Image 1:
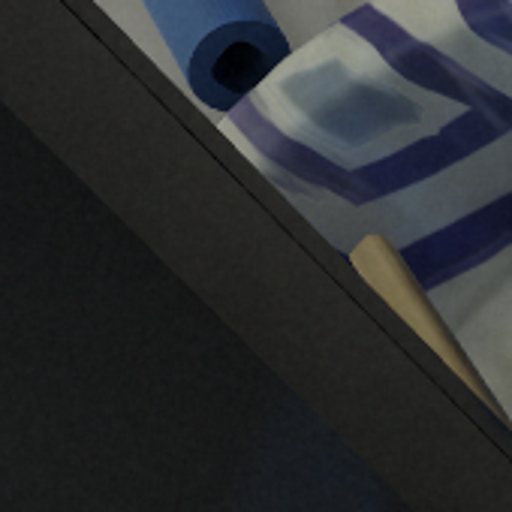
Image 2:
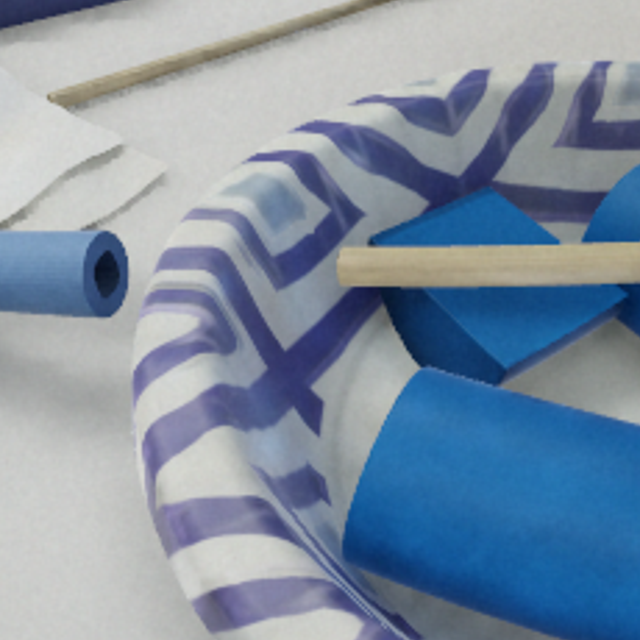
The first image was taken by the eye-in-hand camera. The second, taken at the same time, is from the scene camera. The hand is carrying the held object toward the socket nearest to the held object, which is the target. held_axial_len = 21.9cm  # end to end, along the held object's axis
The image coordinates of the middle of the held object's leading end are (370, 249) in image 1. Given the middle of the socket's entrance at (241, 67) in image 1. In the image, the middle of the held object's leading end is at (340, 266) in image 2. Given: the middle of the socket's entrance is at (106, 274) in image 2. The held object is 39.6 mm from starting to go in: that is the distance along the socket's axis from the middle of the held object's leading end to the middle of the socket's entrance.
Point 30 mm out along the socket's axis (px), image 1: (325, 212)
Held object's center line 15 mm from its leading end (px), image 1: (425, 333)
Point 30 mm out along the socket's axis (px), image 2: (275, 275)
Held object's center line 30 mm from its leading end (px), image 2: (541, 265)
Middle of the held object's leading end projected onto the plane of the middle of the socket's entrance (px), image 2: (114, 267)
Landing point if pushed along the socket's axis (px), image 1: (254, 55)
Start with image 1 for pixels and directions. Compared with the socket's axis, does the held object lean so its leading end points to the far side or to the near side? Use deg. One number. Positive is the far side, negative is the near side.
-3.0
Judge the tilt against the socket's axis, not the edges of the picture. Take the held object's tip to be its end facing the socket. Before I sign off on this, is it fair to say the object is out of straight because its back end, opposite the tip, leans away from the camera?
Yes
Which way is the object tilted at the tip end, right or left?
Left
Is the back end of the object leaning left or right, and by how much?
Right, 2.2°
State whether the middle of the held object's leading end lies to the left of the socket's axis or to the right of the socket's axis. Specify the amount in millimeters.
Right, 2 mm
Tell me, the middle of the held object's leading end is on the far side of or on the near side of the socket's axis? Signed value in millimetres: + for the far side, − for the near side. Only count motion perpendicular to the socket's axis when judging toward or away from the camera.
-1
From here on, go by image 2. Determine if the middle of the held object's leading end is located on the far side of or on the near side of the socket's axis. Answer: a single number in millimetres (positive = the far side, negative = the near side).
2
